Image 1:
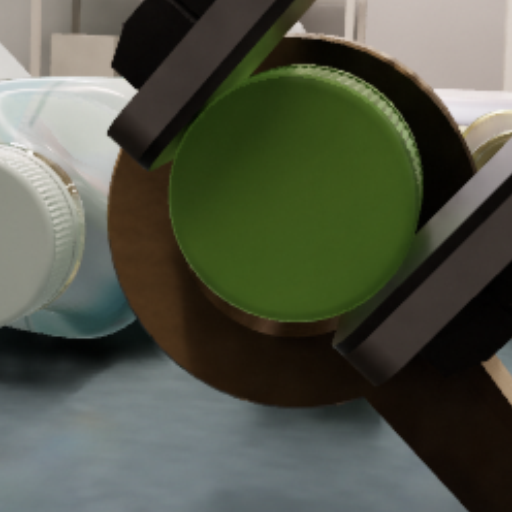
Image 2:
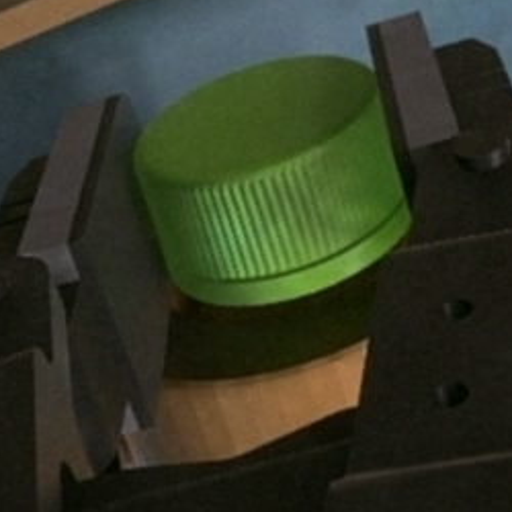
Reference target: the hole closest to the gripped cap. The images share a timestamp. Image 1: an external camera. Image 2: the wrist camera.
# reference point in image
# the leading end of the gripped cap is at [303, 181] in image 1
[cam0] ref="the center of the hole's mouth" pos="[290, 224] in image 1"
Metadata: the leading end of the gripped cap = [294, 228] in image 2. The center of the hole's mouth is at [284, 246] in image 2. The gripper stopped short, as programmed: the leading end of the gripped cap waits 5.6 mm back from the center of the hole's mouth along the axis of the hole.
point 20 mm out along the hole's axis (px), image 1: [271, 251]
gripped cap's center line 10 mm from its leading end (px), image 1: [295, 193]
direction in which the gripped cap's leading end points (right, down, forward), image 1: [0.17, -0.10, 0.98]
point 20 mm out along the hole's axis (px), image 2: [238, 104]
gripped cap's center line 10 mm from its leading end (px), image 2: [269, 155]
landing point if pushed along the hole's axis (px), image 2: [307, 268]
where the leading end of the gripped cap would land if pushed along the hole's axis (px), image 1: [307, 176]
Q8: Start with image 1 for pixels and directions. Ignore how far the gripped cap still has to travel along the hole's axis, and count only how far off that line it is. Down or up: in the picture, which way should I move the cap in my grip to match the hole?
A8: down
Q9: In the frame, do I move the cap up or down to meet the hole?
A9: down
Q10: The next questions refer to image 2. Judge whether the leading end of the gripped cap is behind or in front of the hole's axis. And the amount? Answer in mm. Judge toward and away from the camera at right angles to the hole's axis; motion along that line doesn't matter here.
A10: 6.7 mm in front
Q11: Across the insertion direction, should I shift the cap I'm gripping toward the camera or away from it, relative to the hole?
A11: I should shift it away from the camera.
